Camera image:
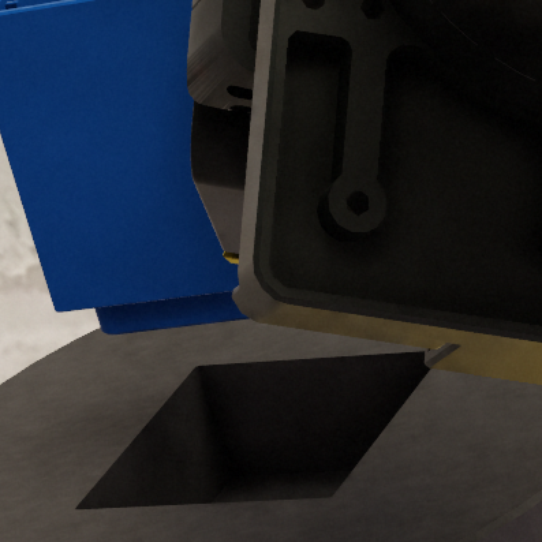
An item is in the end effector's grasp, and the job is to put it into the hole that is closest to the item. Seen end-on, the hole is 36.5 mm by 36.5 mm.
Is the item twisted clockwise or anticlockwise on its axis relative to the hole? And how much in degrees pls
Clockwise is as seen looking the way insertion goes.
1 deg anticlockwise
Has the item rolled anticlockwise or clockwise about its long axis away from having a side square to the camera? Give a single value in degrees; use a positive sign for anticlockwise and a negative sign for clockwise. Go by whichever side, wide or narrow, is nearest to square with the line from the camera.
-32
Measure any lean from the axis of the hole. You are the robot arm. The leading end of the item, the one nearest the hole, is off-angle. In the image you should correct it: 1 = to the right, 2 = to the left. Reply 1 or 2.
1
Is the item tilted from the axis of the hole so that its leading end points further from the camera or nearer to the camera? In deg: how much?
7 deg nearer
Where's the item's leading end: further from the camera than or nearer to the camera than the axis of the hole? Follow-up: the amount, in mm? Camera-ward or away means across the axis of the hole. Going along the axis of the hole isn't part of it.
1.9 mm further
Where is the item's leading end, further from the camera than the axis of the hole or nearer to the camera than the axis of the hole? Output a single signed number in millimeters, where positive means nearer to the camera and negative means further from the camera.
-1.9
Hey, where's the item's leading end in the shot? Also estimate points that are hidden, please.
(232, 287)
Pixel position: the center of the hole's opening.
(261, 429)
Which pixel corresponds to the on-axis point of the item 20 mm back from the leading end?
(187, 136)
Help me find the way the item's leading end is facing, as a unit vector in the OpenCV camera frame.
[0.26, 0.91, 0.32]
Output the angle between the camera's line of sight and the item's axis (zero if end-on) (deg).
74
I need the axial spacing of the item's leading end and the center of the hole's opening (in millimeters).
18.7
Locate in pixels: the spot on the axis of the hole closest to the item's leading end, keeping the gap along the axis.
(218, 298)
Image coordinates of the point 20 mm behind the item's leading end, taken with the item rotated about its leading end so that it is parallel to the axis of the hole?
(185, 143)
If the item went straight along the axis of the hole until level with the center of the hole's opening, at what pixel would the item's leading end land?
(275, 417)
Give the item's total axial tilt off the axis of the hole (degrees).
7
